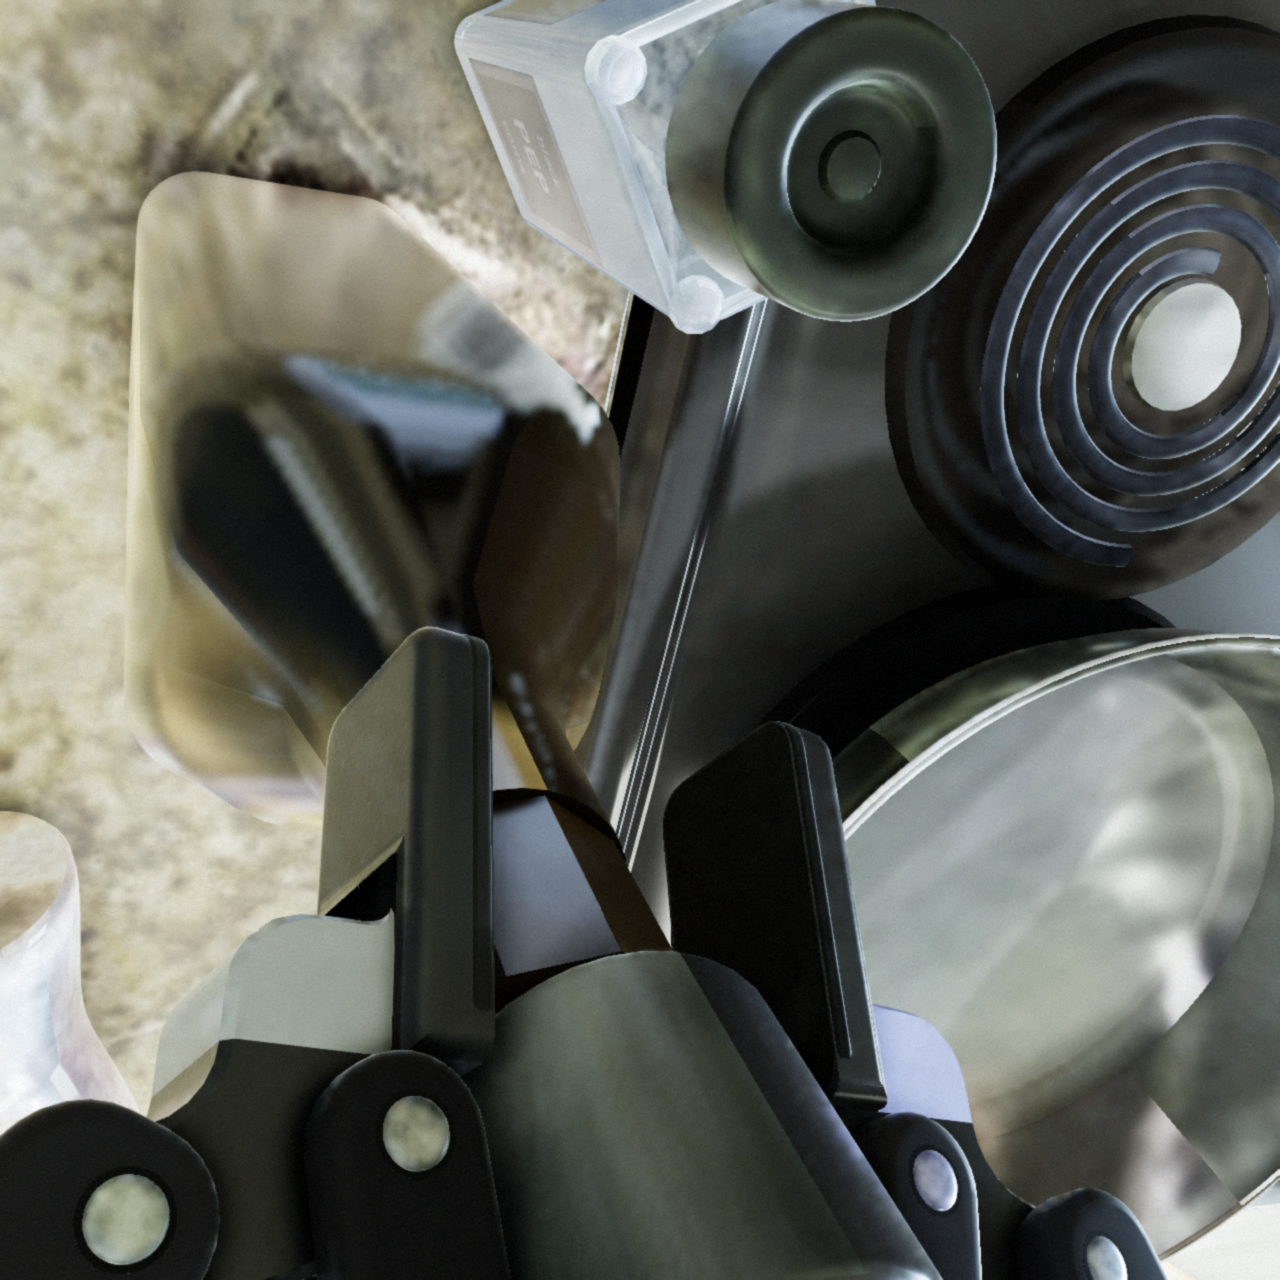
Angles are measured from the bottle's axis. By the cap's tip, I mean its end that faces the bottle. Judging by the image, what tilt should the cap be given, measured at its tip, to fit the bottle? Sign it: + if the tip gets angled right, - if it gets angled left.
2°
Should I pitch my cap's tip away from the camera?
Yes.
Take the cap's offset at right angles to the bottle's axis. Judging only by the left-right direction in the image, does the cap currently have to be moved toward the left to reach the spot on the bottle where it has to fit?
Yes
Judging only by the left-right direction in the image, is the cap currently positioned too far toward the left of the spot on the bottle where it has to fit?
No
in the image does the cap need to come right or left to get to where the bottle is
left
